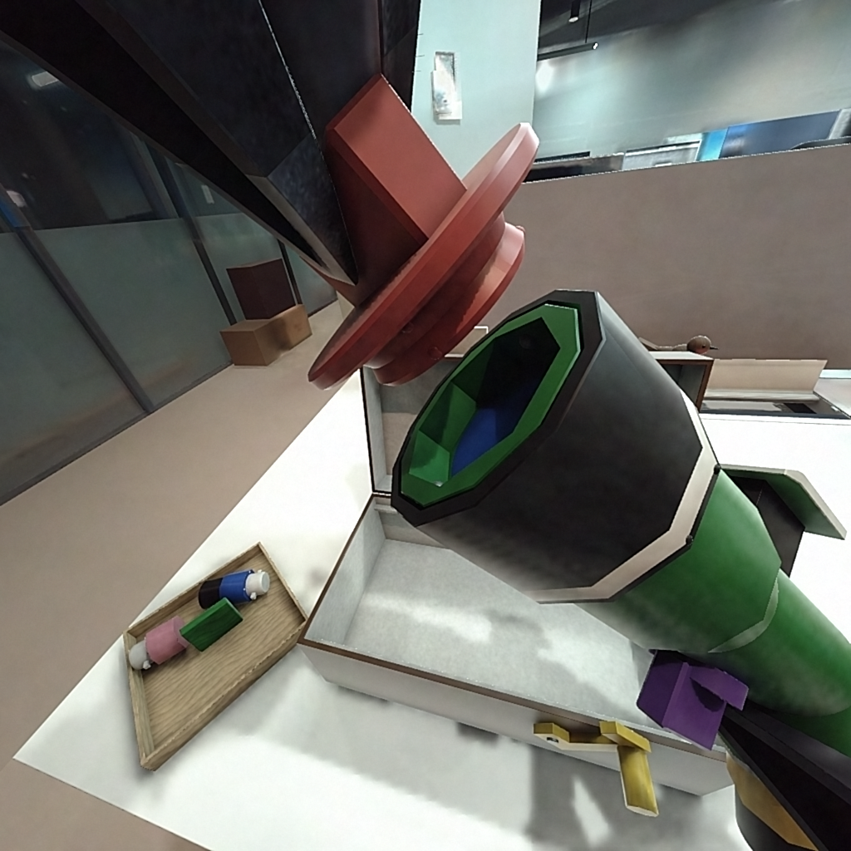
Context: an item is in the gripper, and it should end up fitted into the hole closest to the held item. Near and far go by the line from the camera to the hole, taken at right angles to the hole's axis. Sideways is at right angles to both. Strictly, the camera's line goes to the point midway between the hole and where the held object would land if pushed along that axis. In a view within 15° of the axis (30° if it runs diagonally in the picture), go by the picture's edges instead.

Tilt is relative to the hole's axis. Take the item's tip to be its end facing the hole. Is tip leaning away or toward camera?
away

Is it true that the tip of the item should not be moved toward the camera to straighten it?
No

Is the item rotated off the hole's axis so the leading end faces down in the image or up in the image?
down

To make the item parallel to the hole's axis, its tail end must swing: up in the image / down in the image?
down
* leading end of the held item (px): (445, 314)
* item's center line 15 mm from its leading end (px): (393, 259)
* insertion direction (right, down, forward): [0.76, 0.57, 0.31]
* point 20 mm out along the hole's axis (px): (402, 341)
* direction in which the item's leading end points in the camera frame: [0.71, 0.57, 0.41]
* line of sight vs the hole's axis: 69°
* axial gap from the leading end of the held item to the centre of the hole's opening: 16.0 mm
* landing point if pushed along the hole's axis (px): (497, 361)
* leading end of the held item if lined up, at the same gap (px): (417, 353)
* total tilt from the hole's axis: 7°
